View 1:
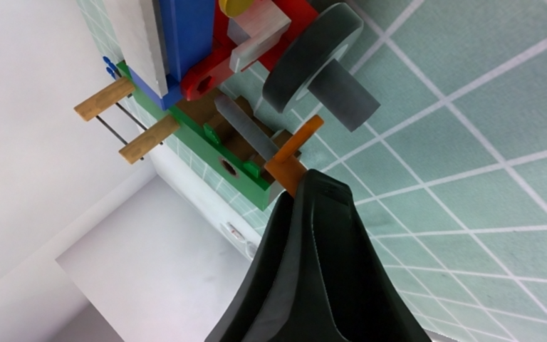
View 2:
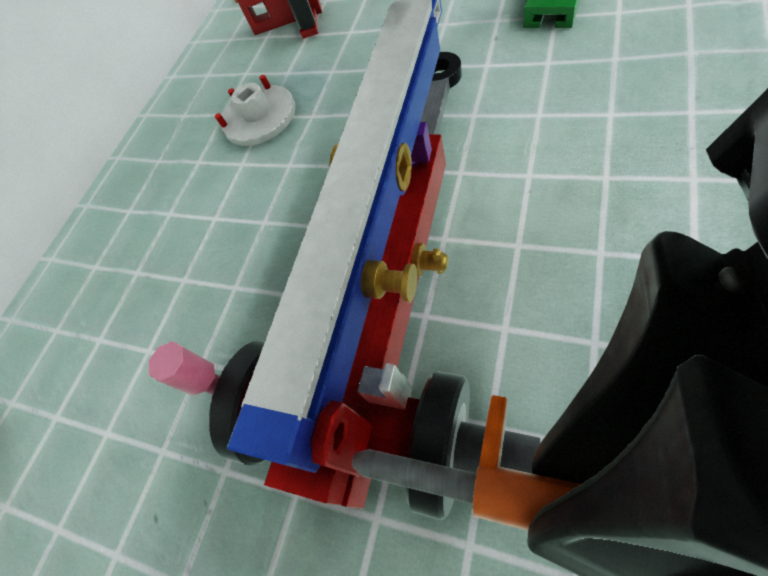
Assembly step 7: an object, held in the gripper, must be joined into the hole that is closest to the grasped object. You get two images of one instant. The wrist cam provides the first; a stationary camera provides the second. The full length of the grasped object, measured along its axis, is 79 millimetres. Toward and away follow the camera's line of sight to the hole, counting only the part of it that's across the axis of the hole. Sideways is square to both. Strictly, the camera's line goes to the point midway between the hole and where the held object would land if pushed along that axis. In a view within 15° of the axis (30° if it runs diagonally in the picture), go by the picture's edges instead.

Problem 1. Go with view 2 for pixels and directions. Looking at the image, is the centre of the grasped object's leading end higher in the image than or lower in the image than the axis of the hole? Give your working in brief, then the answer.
Leading end at [354, 460], hole at [340, 436]
Gap along the axis ≈ 5.5 mm
Pushed straight in, it lands at [338, 455]
Its miss has a component of 19.8 px toward the bottom of the picture
Scale that way ≈ 3.42 px/mm
Offset = 19.8 / 3.42 = 5.8 mm
=> lower
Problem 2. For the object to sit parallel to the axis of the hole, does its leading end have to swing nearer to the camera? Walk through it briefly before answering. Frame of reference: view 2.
If it were straight, the object would be seen about 71° from end-on
It's seen about 70° from end-on
Its back end leans 71 - 70 = 1° nearer to the camera, so its leading end points further from the camera
=> yes
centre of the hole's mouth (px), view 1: [205, 84]
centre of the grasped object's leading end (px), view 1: [217, 97]
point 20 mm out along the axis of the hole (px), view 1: [238, 117]
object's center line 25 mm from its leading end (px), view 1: [255, 137]
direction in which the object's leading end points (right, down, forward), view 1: [-0.69, -0.72, 0.02]
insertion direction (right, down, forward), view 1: [-0.71, -0.71, 0.00]
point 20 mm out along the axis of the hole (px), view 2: [401, 450]
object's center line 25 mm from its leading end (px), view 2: [433, 478]
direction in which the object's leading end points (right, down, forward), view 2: [-0.94, -0.08, 0.34]
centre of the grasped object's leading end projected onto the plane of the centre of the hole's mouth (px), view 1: [209, 88]
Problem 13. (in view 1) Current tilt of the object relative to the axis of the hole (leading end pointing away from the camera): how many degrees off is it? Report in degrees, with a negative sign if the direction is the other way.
1
